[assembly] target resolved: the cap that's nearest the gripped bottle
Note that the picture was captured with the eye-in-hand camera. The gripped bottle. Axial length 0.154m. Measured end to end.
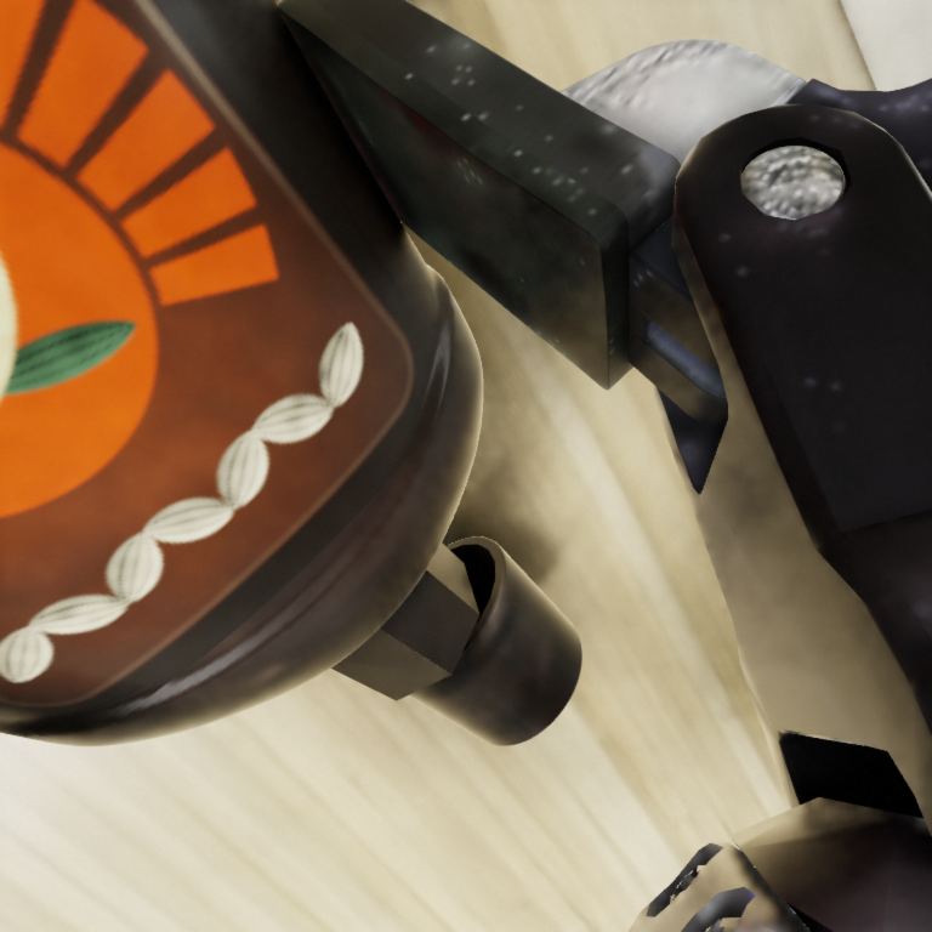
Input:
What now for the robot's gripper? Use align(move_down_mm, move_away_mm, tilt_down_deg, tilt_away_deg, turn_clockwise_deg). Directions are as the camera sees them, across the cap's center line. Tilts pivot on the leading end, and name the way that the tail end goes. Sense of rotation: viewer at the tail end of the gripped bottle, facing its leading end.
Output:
align(-4.9, 7.2, -1, 24, 0)
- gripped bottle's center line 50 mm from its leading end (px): (185, 465)
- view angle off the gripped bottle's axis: 37°
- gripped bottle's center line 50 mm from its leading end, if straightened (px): (154, 420)
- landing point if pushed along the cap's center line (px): (436, 641)
